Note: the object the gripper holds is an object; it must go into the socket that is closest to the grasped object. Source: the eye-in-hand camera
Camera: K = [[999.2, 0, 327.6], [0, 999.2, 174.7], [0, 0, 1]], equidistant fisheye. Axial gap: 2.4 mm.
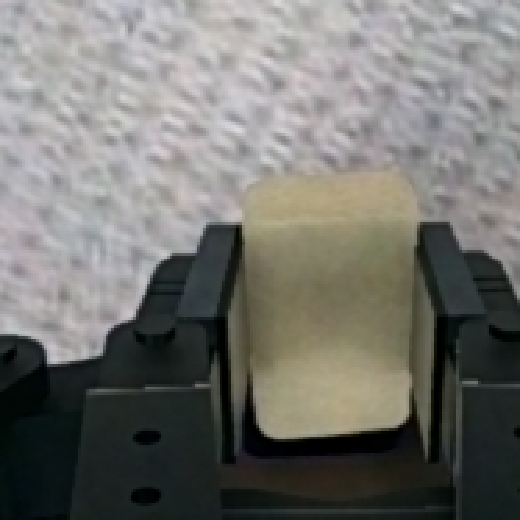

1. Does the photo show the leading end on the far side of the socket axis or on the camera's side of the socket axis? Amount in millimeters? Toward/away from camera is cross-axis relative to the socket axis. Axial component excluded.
Far side, 0.1 mm

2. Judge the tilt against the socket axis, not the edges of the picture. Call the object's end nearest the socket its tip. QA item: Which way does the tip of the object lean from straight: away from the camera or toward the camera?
The tip leans 1.8° toward the camera.

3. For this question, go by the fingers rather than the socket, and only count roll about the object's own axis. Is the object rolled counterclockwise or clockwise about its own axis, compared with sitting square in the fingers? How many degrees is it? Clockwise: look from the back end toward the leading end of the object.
Counterclockwise, 6.7 deg

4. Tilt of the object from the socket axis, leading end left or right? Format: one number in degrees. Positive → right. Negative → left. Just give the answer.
-0.4

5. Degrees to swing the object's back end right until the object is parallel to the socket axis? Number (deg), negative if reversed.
-0.4

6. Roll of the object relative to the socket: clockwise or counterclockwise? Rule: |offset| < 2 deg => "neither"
Counterclockwise

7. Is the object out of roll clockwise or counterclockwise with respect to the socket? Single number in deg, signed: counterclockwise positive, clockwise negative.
5.0

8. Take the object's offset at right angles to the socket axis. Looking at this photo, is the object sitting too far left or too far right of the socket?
It's sitting too far right.

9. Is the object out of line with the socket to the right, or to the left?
right
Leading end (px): (330, 408)
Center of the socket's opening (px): (320, 418)
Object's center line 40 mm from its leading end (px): (330, 204)
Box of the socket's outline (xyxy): [238, 381, 403, 457]
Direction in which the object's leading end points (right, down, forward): [0.00, 0.87, 0.49]
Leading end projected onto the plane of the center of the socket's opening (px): (330, 418)
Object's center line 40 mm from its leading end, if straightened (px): (328, 209)
